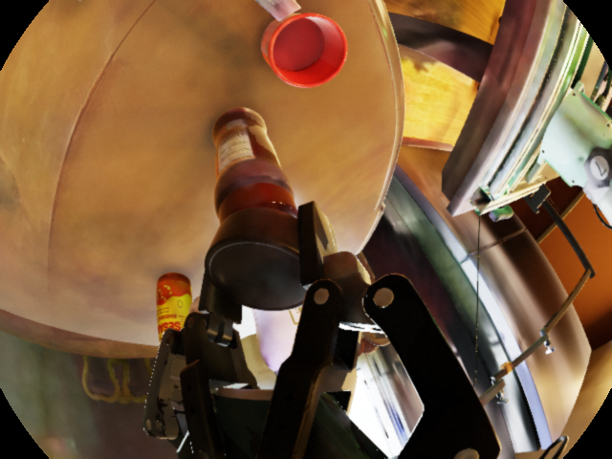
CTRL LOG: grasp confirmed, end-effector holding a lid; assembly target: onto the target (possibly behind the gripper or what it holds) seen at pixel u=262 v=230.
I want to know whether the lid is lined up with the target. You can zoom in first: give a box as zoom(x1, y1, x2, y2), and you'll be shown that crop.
zoom(150, 140, 340, 330)
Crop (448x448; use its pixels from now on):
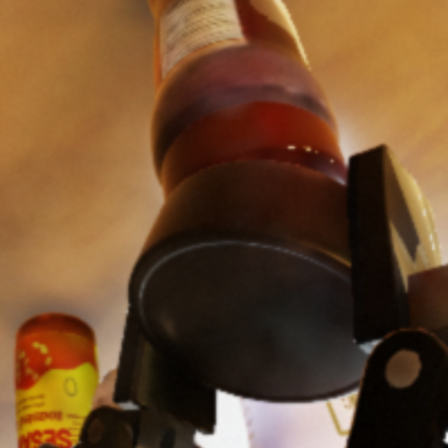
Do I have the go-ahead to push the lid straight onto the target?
Not yet. Swing the lid's back end 20 degrees right and 15 degrees away from the camera, pivoting on its leading end. Then slide it straight on.
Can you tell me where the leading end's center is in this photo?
(276,260)
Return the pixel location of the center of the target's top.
(264,215)
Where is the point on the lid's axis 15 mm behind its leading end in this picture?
(263,318)
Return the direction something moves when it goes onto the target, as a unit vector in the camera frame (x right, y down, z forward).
[-0.31, -0.76, 0.56]
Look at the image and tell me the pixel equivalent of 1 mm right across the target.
4.7
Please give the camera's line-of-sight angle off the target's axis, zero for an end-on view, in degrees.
53 degrees
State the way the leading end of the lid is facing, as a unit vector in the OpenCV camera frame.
[0.05, -0.64, 0.77]
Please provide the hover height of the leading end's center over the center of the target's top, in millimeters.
12 mm
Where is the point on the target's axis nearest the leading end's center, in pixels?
(277,261)
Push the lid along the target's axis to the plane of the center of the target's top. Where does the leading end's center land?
(264,213)
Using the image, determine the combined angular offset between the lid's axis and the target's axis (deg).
25 degrees
